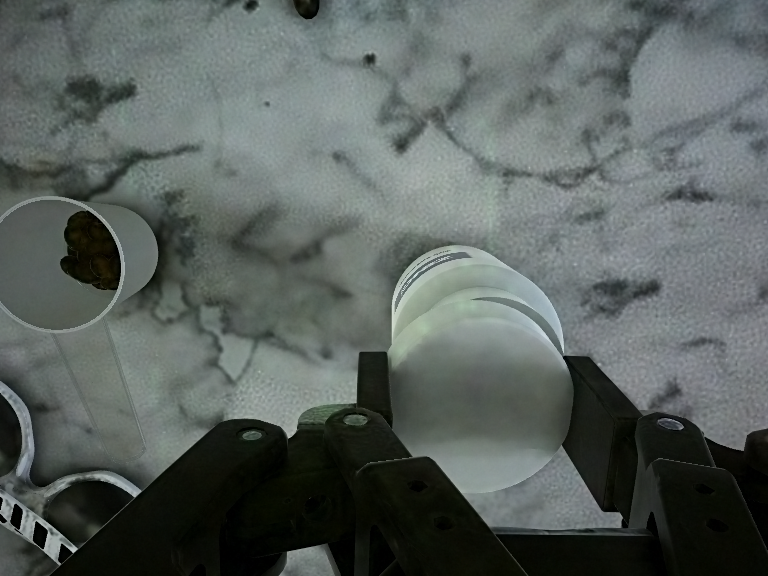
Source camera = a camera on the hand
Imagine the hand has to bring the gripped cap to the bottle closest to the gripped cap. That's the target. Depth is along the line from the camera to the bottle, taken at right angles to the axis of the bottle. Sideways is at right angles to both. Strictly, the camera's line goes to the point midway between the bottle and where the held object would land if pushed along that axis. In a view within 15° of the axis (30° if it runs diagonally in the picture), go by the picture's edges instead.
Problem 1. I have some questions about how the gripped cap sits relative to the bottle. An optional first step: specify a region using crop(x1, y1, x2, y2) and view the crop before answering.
crop(230, 210, 580, 560)
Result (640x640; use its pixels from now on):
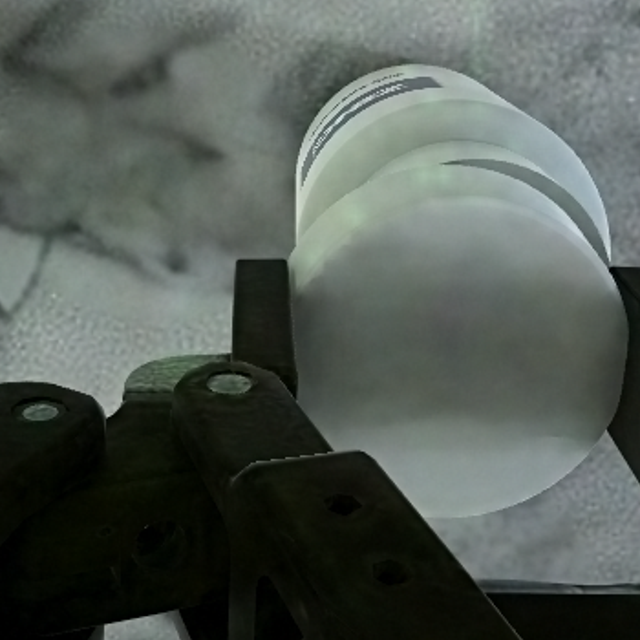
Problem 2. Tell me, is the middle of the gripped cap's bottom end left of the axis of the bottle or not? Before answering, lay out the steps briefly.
Leading end at (438, 322), bottle at (474, 294)
Gap along the axis ≈ 8.1 mm
Pushed straight on, it lands at (431, 305)
Its miss has a component of 43.3 px left
Scale that way ≈ 6.81 px/mm
Offset = 43.3 / 6.81 = 6.4 mm
Answer: Yes
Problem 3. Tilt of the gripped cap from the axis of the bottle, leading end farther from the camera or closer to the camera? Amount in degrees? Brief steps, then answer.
If it were straight, the gripped cap would be seen about 18° from end-on
It's seen about 26° from end-on
Its rear end leans 26 - 18 = 8° farther from the camera, so its leading end points closer to the camera
Answer: Closer, 8°
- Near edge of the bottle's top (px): (416, 171)
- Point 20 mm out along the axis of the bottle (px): (497, 337)
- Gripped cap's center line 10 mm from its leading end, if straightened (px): (447, 344)
